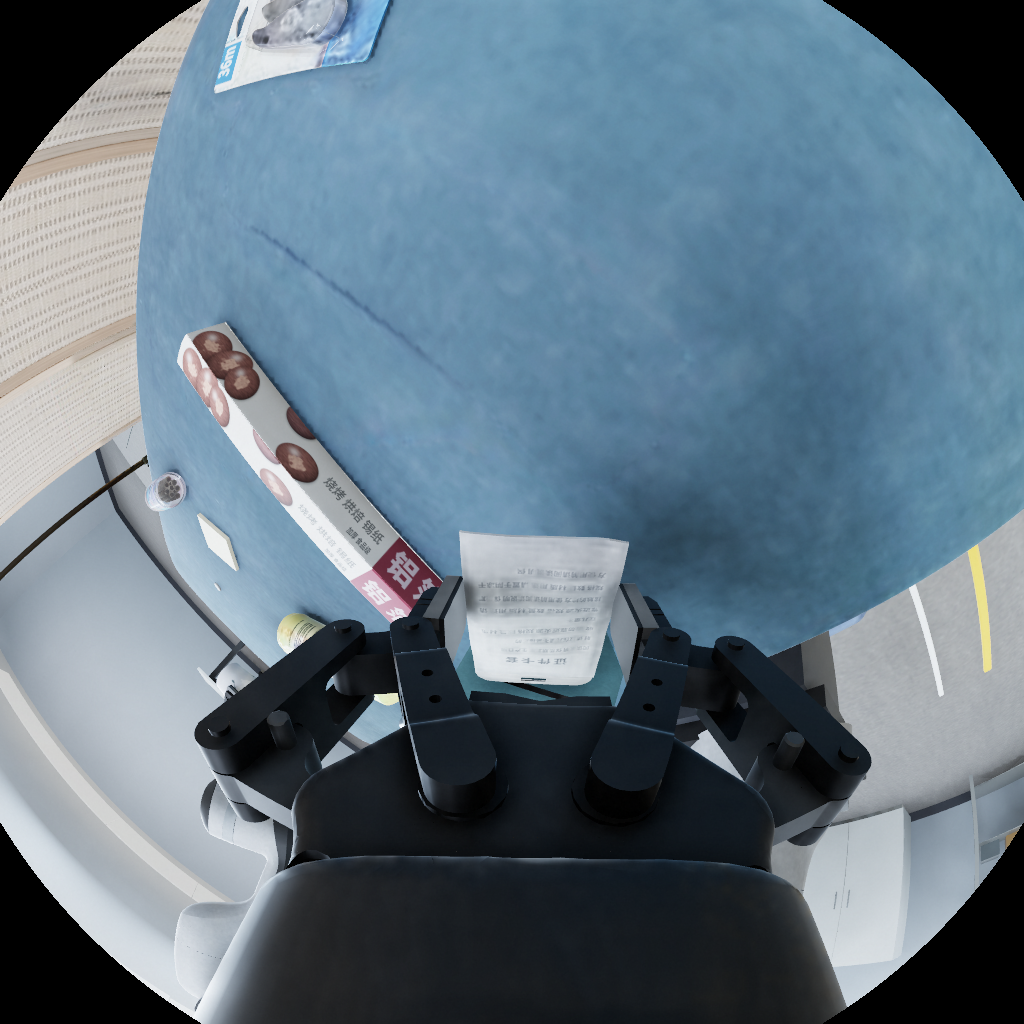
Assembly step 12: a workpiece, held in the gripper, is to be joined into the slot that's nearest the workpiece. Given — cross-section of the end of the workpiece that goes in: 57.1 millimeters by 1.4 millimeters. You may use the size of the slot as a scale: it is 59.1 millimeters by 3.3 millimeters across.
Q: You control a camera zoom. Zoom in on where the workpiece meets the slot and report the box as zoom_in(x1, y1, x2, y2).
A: zoom_in(410, 480, 690, 760)
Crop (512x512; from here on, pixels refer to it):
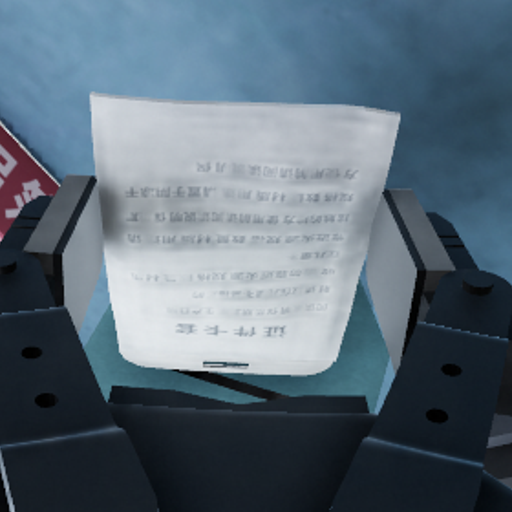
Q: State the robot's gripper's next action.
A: Turn the workpiece 17.7° clockwise, as seen from its tail end. Shift the workpiece 1.9 mm away from the camera. Then push it straight in.
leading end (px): [226, 371]
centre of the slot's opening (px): [225, 382]
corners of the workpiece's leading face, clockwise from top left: [138, 364], [314, 372], [314, 376], [138, 367]
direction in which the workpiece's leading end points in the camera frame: [0.01, 0.79, 0.61]
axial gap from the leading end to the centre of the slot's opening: 9.8 mm
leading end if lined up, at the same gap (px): [226, 365]
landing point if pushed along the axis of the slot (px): [225, 388]
